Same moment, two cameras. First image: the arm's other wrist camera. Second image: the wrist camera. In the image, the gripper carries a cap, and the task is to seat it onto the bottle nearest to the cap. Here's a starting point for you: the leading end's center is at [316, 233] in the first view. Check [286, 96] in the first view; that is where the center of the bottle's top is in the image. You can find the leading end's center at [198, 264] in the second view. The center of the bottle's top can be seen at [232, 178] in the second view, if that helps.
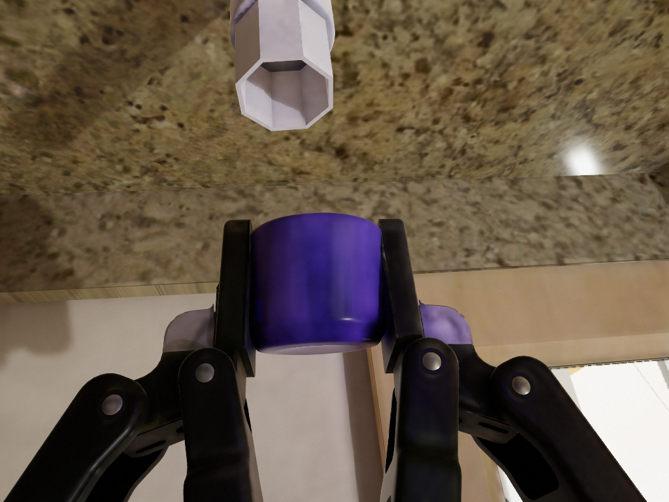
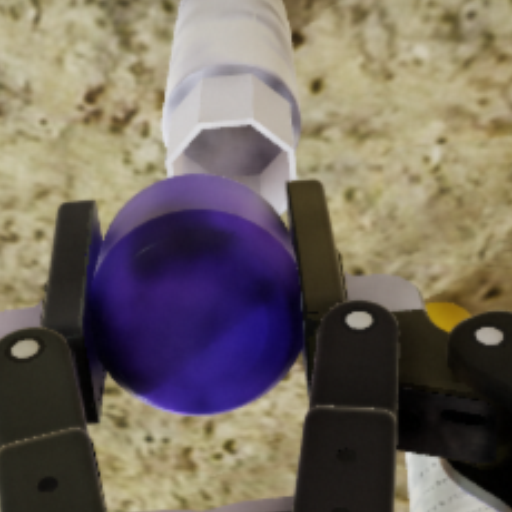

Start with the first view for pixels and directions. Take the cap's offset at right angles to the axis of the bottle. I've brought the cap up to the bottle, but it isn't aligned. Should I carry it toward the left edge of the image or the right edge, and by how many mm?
The left edge, 5.4 mm

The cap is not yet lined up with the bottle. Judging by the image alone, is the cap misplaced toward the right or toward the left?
Toward the right

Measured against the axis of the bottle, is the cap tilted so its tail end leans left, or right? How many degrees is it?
left, 2.4°

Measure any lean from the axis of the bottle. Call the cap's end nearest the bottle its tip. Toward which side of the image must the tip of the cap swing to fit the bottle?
Left

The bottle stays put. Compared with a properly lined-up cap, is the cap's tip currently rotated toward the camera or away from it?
The tip is rotated 13.3° toward the camera.

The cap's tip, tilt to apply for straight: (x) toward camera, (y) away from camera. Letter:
y

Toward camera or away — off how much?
6.3 mm away from the camera.

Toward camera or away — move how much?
6.3 mm toward the camera.

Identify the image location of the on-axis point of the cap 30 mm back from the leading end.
[320, 344]

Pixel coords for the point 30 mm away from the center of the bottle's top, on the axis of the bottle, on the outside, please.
[291, 173]

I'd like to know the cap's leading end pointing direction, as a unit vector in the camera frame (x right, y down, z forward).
[-0.05, -0.96, 0.28]

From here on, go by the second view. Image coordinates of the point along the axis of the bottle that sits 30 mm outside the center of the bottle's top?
[231, 245]

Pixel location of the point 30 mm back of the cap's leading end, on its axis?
[194, 323]

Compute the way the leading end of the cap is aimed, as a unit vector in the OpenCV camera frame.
[-0.06, -0.28, 0.96]

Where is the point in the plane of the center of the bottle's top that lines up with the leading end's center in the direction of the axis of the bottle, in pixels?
[205, 156]

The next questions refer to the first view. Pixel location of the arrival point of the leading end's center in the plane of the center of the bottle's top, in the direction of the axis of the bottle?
[304, 110]

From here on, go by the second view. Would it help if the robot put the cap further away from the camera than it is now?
Yes

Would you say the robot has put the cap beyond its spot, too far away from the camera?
No
